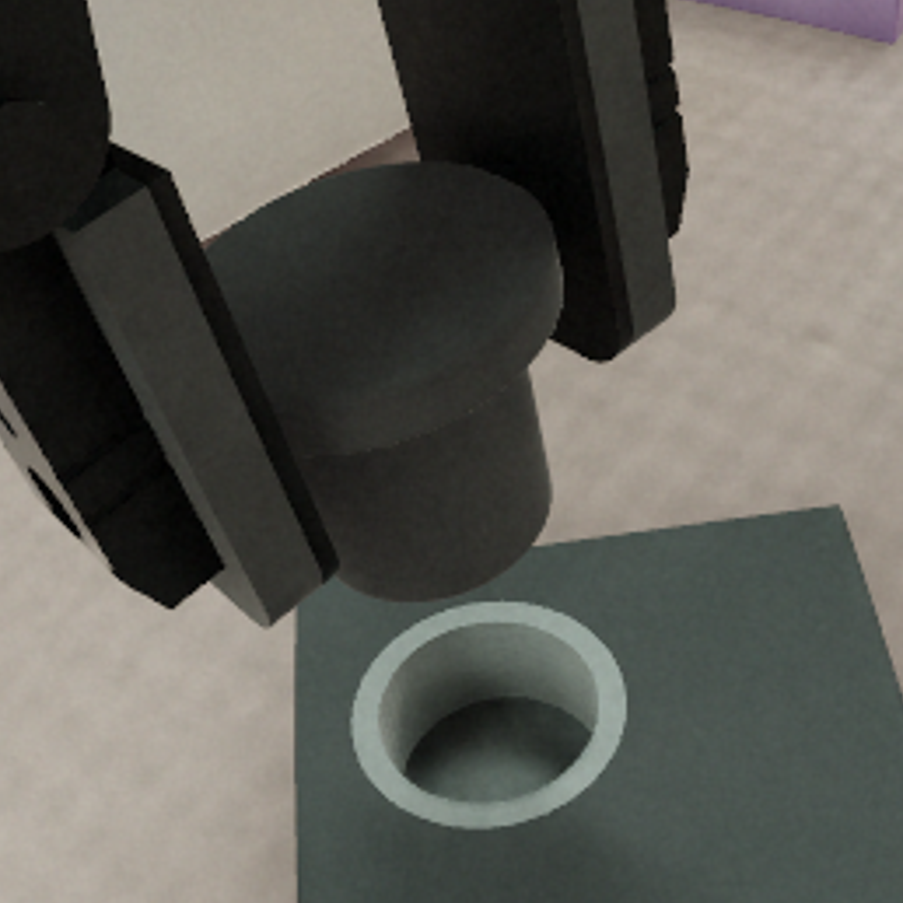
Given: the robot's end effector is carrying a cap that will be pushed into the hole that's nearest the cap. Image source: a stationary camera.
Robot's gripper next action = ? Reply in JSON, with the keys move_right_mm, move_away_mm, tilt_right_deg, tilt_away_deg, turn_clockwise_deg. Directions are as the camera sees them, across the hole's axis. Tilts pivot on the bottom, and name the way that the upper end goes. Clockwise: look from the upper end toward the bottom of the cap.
{"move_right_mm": 1.0, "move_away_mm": 1.7, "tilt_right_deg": 4, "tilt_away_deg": -2, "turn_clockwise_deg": 0}
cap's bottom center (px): [435, 517]
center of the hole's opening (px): [487, 708]
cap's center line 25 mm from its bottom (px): [360, 292]
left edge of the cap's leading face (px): [320, 550]
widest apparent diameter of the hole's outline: 222 px
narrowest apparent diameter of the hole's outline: 179 px
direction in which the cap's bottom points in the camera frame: [0.18, 0.61, 0.77]
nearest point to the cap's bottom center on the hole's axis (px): [443, 501]
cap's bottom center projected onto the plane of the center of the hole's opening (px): [481, 723]
